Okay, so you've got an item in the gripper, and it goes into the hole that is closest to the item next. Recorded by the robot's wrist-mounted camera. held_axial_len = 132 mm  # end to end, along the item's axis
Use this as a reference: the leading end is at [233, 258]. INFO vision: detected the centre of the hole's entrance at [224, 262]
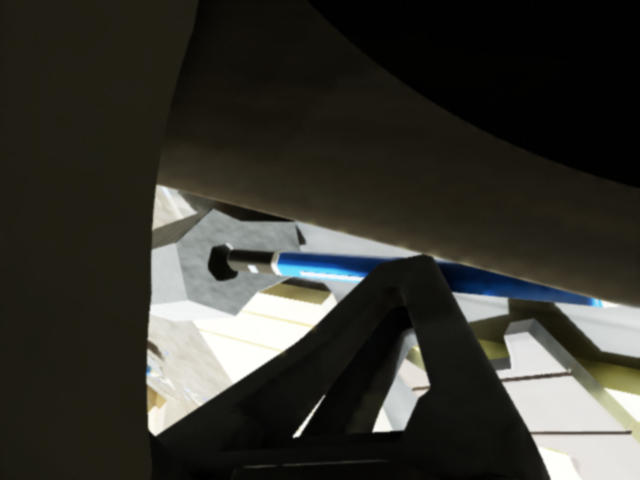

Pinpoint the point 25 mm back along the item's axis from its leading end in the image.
[284, 262]
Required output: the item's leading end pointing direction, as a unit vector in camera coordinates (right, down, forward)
[-0.73, -0.03, 0.68]
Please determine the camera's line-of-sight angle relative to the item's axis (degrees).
39
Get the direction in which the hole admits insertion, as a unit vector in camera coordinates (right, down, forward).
[-0.63, 0.13, 0.77]
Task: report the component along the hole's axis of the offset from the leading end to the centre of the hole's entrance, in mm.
9.2
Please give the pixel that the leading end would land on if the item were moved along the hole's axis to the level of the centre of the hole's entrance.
[220, 261]
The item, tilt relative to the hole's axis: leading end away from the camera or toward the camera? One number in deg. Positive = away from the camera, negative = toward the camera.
-6
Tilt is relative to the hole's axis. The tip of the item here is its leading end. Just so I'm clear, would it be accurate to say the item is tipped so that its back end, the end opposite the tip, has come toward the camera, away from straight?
No
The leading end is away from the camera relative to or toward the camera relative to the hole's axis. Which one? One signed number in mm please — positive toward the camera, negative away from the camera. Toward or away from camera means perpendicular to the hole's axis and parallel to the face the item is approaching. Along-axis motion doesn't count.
1.5
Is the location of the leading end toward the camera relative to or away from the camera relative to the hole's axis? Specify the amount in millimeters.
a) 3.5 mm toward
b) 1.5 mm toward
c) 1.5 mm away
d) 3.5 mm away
b
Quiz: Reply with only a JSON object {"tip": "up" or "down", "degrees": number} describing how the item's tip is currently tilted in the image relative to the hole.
{"tip": "up", "degrees": 10}
